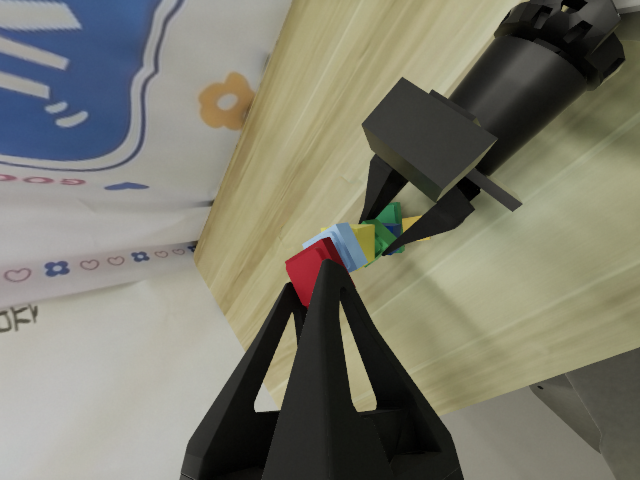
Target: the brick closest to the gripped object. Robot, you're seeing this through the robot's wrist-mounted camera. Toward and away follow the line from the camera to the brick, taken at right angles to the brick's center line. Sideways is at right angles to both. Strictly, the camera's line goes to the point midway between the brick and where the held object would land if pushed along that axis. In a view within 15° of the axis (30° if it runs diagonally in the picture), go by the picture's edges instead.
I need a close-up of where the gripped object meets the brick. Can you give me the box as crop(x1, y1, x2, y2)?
crop(300, 210, 410, 320)
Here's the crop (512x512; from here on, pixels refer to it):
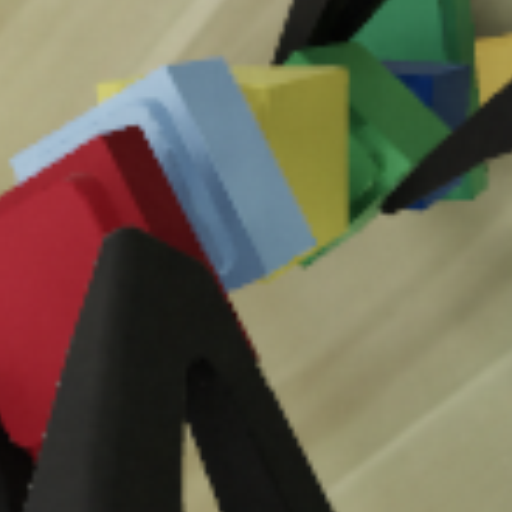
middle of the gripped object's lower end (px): (106, 286)
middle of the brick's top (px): (110, 220)
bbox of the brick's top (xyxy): [7, 91, 229, 338]
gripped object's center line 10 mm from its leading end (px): (62, 308)
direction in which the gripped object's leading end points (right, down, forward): [0.54, -0.14, 0.83]
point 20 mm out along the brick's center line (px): (23, 252)
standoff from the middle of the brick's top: 10.3 mm
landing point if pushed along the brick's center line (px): (147, 267)
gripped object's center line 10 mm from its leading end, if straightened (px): (61, 307)

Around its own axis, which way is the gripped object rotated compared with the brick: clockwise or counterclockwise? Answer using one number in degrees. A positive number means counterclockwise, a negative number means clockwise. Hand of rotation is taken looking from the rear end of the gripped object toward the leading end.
+1

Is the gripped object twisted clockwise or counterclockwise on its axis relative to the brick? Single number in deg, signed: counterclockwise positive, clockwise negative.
+1

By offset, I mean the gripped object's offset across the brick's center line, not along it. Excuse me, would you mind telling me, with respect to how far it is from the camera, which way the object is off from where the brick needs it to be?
Too near the camera

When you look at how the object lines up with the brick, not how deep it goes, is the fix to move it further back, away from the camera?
Yes
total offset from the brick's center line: 8.3 mm
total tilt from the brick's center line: 1°
